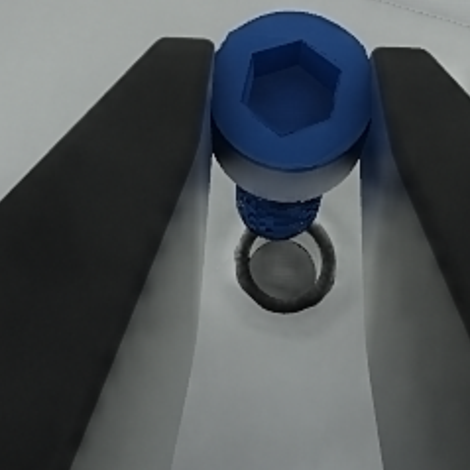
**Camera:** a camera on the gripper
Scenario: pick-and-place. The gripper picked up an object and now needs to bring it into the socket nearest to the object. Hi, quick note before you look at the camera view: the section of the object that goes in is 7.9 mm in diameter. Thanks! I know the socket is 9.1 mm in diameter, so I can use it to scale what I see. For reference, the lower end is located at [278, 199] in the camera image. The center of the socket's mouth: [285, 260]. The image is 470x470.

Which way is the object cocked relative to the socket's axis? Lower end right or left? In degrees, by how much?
Right, 1 degree
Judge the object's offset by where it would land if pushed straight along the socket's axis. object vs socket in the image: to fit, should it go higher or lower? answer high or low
high
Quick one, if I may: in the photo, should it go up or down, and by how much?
Up, 1.7 mm
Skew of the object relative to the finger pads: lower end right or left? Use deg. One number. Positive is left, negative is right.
0
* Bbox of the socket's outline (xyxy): [248, 223, 322, 299]
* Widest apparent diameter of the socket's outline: 76 px
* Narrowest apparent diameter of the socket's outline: 73 px
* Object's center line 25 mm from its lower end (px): [290, 100]
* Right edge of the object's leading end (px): [320, 200]
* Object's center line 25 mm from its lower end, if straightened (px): [297, 107]
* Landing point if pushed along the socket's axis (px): [262, 274]
